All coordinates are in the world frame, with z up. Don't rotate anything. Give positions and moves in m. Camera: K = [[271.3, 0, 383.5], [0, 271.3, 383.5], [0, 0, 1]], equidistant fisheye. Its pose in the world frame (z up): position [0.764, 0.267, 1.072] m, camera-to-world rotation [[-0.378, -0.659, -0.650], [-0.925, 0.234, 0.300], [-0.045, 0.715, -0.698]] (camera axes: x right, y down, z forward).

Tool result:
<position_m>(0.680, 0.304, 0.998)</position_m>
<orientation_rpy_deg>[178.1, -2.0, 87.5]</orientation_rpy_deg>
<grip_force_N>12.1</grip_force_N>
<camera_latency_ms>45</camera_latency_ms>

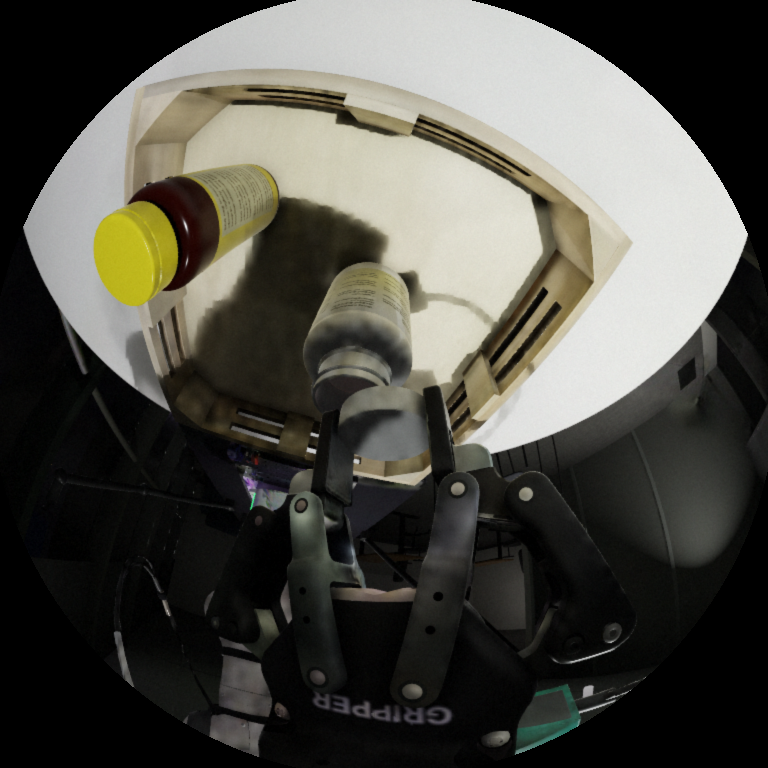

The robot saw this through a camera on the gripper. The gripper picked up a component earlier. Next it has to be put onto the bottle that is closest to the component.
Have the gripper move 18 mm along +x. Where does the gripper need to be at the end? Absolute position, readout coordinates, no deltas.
(0.698, 0.304, 0.998)
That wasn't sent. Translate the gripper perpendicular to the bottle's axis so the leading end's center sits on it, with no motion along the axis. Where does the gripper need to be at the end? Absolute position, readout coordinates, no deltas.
(0.688, 0.319, 0.998)
